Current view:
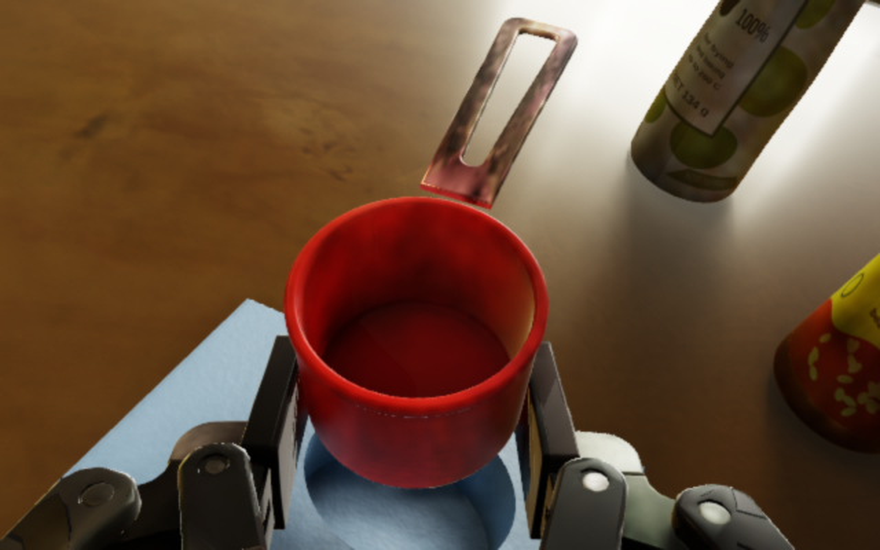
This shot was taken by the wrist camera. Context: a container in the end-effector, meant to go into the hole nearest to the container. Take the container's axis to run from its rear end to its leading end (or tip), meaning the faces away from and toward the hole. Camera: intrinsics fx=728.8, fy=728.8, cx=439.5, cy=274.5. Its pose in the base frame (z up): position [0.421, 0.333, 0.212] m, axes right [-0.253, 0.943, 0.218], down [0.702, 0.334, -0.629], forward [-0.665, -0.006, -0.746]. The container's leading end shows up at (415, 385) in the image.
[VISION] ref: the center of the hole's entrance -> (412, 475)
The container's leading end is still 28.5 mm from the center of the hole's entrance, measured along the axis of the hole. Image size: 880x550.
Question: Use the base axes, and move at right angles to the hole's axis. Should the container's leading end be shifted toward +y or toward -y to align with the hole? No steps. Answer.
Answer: +y

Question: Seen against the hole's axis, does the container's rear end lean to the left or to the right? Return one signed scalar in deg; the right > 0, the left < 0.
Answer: -9

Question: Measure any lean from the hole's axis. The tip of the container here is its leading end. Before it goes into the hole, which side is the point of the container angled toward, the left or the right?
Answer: It's angled toward the right.

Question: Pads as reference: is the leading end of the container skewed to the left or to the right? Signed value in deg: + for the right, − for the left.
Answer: 0

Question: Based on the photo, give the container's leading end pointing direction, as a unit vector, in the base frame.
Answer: [-0.08, 0.17, -0.98]

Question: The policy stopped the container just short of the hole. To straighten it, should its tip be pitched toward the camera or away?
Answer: Its tip should be pitched toward the camera.

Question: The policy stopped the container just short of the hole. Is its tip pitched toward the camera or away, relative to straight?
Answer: Its tip is pitched away from the camera.

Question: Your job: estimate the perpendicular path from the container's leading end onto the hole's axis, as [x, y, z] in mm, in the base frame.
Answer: [-1.1, 7.1, -0.3]

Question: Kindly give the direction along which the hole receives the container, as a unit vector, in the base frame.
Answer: [0.30, 0.00, -0.95]

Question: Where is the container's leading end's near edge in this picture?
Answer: (383, 486)

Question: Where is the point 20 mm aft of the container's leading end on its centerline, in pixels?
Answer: (416, 337)

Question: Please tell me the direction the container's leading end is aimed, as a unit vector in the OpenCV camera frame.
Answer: [-0.04, 0.61, 0.79]

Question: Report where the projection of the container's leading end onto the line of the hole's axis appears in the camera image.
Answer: (445, 392)

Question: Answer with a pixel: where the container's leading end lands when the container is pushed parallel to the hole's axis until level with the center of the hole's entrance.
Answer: (384, 469)

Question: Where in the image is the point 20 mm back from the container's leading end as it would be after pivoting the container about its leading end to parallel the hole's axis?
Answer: (439, 317)
